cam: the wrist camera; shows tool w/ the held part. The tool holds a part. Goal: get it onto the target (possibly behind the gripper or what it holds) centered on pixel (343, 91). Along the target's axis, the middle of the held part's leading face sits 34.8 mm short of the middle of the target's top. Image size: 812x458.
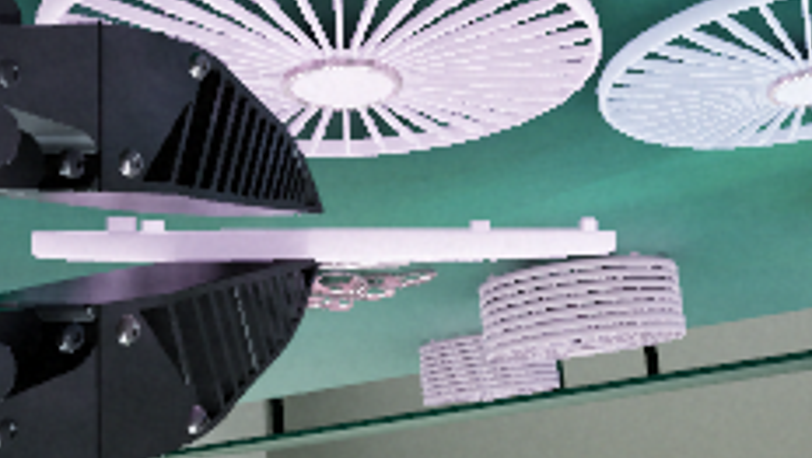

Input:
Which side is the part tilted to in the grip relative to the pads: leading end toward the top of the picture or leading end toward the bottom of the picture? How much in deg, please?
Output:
Up, 89°
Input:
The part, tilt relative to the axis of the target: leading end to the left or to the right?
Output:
Right
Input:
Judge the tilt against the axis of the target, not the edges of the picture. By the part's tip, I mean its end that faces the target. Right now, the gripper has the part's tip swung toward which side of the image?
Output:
Right
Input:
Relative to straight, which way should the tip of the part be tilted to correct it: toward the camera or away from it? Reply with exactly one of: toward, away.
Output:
away
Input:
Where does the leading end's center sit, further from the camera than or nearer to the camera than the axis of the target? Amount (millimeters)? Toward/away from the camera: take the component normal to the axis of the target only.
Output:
Hard to tell from this view: somewhere between 2.0 mm nearer and 9.0 mm further. I'd look again from closer, or from another side.
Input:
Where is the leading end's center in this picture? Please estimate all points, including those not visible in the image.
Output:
(348, 219)
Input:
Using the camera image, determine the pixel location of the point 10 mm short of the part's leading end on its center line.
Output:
(348, 257)
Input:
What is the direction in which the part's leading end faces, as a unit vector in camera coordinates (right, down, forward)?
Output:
[0.00, -1.00, 0.03]
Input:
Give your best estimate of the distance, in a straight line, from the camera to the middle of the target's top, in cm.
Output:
26.3 cm
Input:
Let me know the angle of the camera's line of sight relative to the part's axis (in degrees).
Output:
90°
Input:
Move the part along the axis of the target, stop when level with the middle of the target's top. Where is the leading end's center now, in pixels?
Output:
(340, 96)
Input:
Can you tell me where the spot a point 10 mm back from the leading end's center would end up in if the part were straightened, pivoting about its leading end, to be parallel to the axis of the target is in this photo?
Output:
(350, 256)
